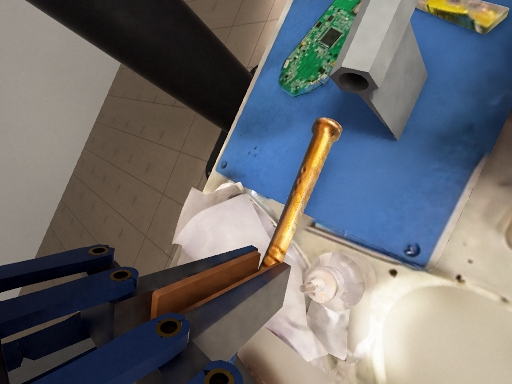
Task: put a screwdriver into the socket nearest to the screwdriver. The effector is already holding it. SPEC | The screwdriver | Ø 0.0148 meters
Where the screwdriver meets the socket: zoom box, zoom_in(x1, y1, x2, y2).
zoom_in(230, 0, 440, 210)
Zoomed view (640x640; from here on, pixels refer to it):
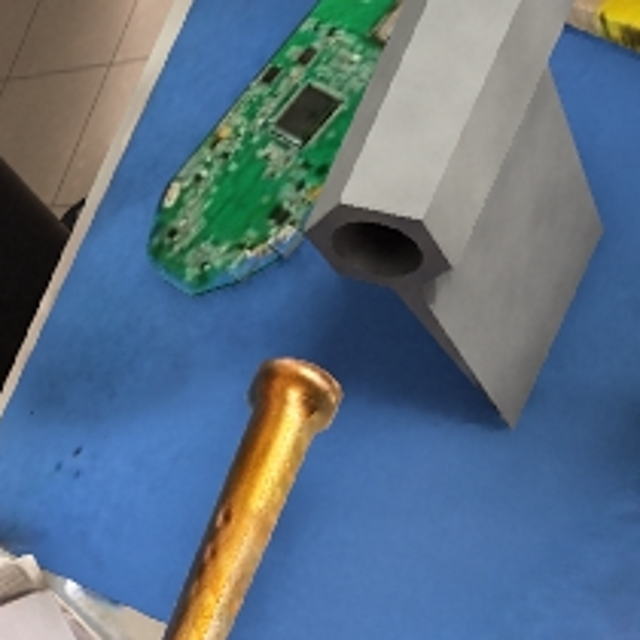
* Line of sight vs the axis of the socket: 61°
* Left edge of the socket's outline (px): [331, 235]
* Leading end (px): [301, 375]
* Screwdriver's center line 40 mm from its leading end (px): [212, 592]
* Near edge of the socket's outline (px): [387, 225]
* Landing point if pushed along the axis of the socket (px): [360, 244]
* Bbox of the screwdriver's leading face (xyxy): [259, 351, 345, 398]
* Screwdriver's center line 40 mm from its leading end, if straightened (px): [205, 592]
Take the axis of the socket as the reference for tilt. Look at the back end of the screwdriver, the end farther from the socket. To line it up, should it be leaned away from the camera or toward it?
Away
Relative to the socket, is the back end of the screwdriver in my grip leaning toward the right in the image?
Yes
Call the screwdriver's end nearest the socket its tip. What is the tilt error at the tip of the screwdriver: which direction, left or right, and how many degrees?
Left, 2°
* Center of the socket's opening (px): [375, 250]
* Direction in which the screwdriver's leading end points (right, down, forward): [0.39, -0.92, 0.09]
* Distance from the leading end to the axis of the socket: 2.8 mm
